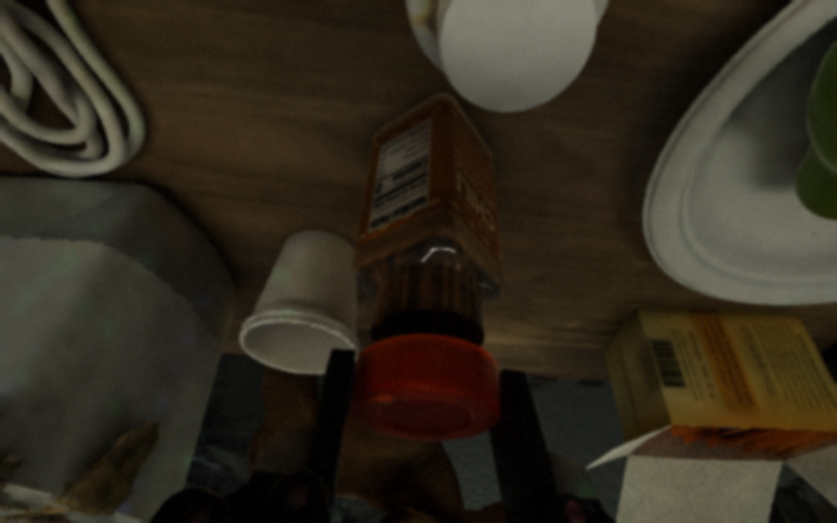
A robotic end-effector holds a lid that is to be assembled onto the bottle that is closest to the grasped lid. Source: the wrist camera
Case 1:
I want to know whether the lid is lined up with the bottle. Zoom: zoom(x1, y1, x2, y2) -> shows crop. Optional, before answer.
zoom(310, 240, 550, 480)
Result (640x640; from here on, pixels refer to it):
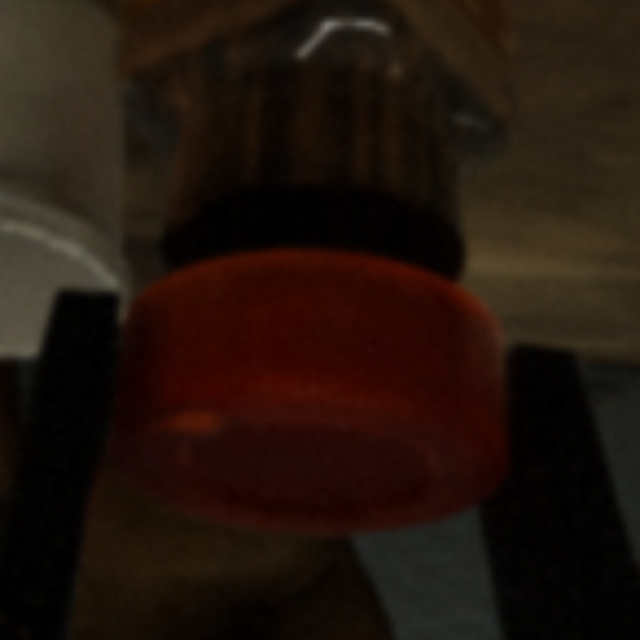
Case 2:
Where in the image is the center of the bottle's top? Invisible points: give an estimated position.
[312, 259]
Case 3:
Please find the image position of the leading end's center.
[312, 343]
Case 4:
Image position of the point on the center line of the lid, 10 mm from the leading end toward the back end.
[309, 426]
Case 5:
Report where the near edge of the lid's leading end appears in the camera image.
[315, 247]
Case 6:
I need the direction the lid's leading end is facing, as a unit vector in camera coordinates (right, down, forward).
[0.04, -0.77, 0.63]
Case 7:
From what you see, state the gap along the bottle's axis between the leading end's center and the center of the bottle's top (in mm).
10.3
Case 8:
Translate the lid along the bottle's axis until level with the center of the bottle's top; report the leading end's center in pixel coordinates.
[314, 266]
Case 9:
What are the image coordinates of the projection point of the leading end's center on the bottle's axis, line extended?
[310, 337]
